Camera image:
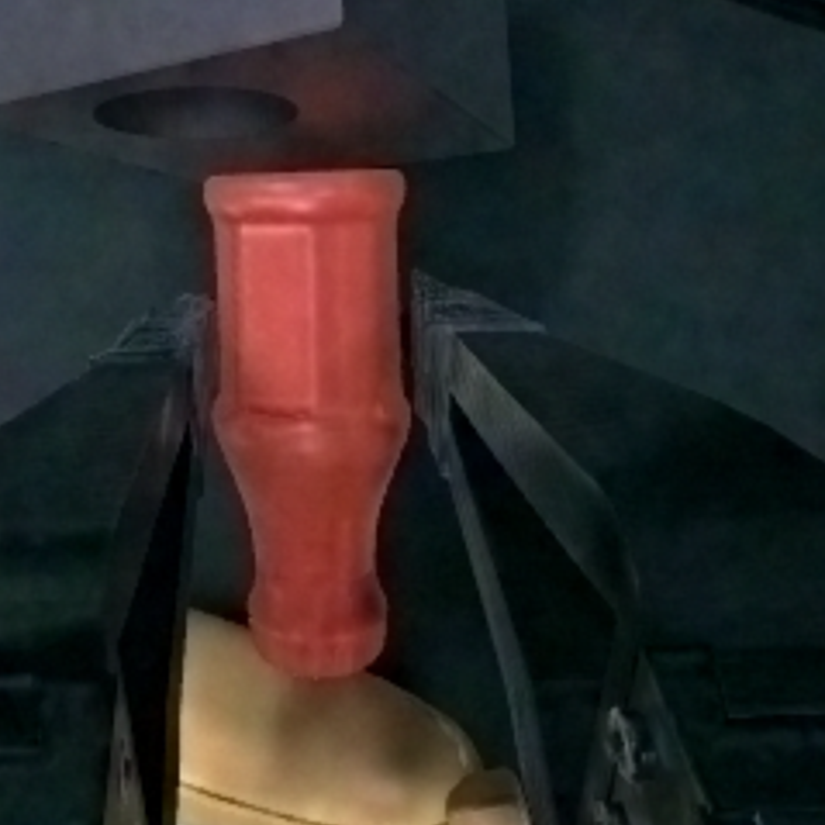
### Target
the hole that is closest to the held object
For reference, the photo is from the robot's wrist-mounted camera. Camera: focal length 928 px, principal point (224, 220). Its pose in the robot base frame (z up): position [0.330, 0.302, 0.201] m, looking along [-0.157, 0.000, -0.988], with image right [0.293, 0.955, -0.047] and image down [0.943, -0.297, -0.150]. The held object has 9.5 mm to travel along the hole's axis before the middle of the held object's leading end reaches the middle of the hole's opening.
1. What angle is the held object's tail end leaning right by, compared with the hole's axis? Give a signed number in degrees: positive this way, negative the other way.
+0.6
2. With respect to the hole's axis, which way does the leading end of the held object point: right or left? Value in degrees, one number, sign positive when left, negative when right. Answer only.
+0.6
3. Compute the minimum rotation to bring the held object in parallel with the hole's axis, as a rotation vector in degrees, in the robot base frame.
[-3, -11, 0]
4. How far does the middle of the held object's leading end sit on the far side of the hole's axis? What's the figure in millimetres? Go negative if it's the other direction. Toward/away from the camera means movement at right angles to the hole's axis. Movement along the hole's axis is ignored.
0
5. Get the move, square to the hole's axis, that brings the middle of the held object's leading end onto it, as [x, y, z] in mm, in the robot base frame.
[-4.4, -15.5, -0.2]
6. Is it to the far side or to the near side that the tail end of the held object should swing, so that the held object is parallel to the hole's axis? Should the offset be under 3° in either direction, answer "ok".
Near side
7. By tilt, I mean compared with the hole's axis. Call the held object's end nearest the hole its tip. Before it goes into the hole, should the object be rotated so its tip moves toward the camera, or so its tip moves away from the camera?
It should be rotated so its tip moves away from the camera.
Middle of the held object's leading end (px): (303, 172)
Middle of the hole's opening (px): (196, 115)
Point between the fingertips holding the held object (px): (306, 307)
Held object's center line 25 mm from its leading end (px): (308, 335)
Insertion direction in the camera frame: [-0.02, -0.99, 0.15]
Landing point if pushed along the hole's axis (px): (300, 111)
